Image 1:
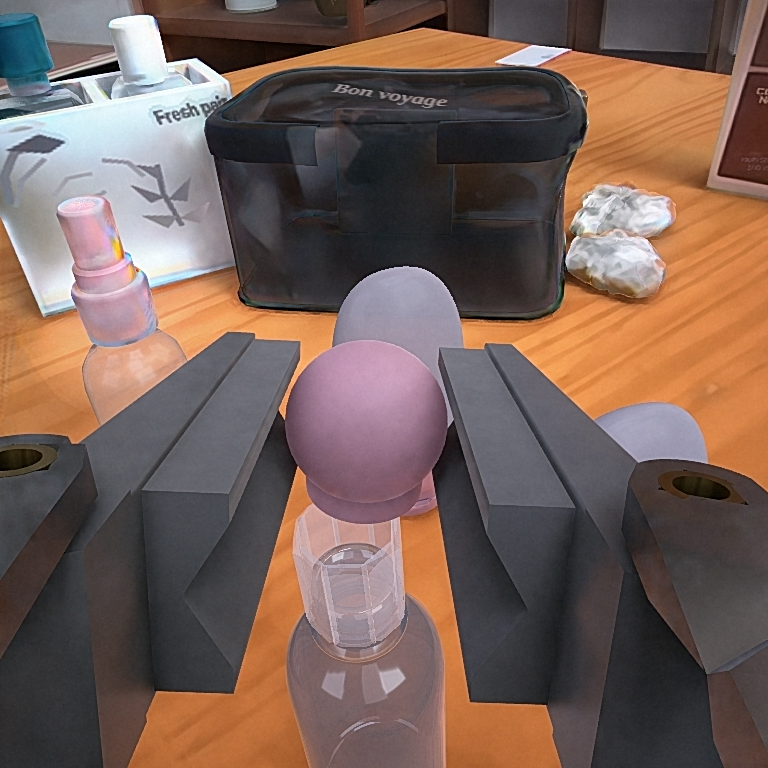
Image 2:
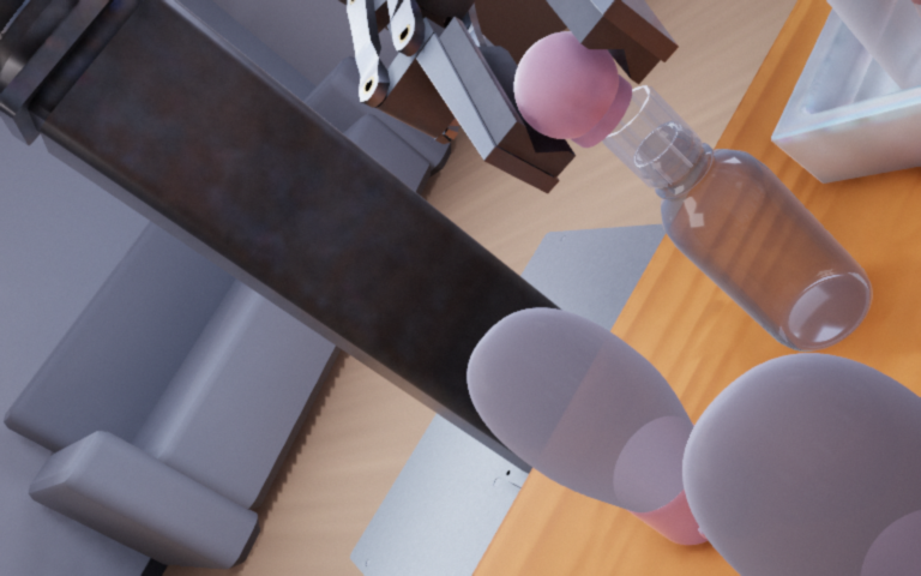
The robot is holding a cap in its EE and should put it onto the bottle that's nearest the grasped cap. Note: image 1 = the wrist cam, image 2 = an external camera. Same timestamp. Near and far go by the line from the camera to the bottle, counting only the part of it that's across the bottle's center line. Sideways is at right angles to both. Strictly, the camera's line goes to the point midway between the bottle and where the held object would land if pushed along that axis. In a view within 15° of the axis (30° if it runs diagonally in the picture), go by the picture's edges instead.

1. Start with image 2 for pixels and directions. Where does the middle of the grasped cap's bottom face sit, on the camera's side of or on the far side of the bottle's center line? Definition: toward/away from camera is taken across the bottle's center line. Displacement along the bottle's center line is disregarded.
Camera's side
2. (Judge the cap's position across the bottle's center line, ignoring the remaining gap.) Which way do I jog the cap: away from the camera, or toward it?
away
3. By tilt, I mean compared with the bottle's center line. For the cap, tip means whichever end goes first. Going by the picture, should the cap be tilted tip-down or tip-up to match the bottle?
tip-down
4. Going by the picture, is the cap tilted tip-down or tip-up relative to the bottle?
tip-up
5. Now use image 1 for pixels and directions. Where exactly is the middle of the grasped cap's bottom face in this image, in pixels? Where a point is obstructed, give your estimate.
[364, 483]
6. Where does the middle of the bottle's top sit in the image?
[346, 527]
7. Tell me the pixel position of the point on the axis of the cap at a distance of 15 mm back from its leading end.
[367, 410]
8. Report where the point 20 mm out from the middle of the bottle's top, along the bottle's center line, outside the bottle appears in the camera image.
[333, 437]
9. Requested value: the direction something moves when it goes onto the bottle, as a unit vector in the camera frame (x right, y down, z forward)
[0.06, 0.79, 0.60]
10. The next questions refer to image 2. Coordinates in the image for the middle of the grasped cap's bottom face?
[604, 115]
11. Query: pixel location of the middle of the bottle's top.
[623, 111]
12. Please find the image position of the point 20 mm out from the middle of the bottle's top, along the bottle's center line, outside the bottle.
[570, 58]
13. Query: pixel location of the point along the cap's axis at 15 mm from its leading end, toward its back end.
[559, 81]
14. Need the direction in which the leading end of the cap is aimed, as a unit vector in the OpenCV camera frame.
[0.80, 0.46, 0.39]
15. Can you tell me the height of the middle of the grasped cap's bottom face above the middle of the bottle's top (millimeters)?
4.9
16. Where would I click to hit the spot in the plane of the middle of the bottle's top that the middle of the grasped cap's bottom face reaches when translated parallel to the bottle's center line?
[617, 127]
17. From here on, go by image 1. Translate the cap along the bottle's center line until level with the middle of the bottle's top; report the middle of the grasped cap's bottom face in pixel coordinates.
[366, 504]
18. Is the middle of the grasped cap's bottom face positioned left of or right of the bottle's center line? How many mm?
3.8 mm right
